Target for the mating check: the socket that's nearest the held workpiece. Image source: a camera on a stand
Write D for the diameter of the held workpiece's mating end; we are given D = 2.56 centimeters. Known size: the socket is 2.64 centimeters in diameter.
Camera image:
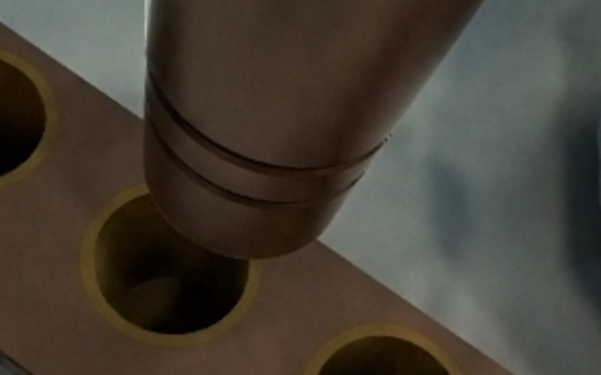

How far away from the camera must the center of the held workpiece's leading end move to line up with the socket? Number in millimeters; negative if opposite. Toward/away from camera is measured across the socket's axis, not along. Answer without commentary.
-3
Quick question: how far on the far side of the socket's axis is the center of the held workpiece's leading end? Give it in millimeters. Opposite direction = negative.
+3
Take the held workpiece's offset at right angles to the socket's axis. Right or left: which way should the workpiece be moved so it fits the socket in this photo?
left
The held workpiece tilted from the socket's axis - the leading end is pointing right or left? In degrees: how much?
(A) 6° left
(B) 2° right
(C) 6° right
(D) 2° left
D
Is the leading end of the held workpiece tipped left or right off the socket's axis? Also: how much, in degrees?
2° left
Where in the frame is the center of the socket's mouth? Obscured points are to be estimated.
(172, 260)
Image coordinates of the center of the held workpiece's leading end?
(243, 172)
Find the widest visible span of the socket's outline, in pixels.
157
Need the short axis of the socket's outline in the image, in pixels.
142
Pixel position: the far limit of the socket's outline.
(185, 192)
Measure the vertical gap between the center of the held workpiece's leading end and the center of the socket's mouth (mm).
22
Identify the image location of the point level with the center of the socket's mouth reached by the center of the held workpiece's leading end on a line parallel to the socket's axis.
(221, 253)
